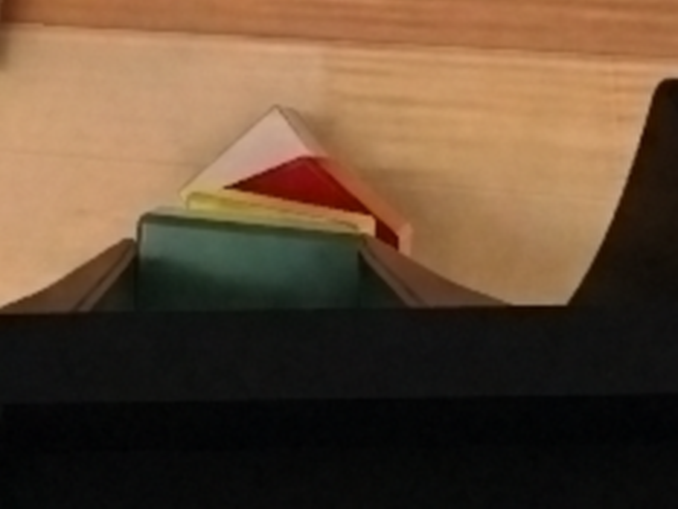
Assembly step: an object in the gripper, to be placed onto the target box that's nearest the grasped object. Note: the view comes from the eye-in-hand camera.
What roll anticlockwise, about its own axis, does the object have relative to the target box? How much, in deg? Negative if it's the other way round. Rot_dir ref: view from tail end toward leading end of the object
5
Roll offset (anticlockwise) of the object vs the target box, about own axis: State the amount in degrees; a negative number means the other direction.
5
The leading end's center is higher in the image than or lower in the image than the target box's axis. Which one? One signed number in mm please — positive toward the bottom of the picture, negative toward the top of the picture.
0.2
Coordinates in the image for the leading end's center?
x=242, y=324
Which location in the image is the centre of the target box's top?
x=258, y=313
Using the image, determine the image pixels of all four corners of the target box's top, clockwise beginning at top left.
x=187, y=191, x=362, y=227, x=338, y=449, x=152, y=401
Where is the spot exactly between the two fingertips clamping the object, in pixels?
x=237, y=264
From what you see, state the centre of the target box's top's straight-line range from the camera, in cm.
19.2 cm
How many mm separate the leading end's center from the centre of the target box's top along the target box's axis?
Unclear when looking along the axis: about 0 to 20 mm. A look from the side would help.
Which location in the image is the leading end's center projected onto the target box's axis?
x=244, y=323
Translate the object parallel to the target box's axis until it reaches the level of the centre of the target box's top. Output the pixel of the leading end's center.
x=257, y=314
